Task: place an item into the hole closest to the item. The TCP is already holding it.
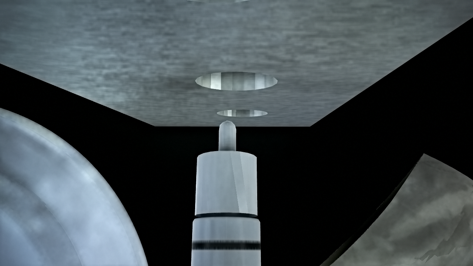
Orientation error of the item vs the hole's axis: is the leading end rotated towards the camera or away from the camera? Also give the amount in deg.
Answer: away, 12.9°
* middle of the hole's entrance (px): x=236, y=82
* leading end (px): x=227, y=121
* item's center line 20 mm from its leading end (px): x=226, y=229
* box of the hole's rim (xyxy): [195, 71, 277, 90]
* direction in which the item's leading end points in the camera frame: [0.00, -0.95, 0.31]
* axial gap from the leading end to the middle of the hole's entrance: 7.7 mm
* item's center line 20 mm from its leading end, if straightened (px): x=226, y=227
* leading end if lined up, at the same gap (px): x=236, y=121
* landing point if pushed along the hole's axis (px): x=227, y=81
